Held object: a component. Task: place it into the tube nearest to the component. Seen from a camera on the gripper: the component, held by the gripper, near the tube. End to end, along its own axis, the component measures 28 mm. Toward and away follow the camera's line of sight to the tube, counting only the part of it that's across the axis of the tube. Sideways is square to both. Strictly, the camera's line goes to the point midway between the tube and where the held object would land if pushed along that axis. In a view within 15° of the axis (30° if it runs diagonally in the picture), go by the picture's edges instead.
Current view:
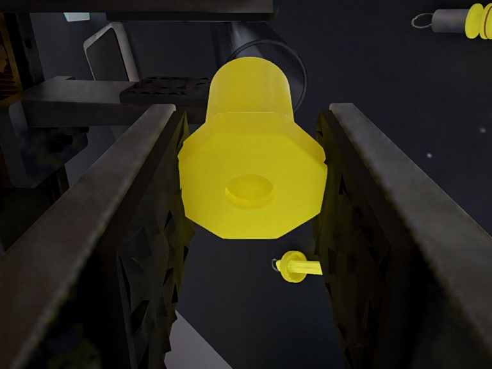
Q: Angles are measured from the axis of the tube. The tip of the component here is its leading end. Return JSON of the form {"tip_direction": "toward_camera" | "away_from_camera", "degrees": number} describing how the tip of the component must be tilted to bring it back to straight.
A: {"tip_direction": "away_from_camera", "degrees": 14}
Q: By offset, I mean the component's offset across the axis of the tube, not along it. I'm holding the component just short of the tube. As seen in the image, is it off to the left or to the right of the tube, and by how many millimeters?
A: To the left, 3 mm
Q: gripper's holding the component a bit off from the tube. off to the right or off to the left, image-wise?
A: to the left
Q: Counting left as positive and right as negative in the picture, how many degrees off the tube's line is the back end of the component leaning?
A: 12°
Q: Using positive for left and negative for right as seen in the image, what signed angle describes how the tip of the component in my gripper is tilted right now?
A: -12°
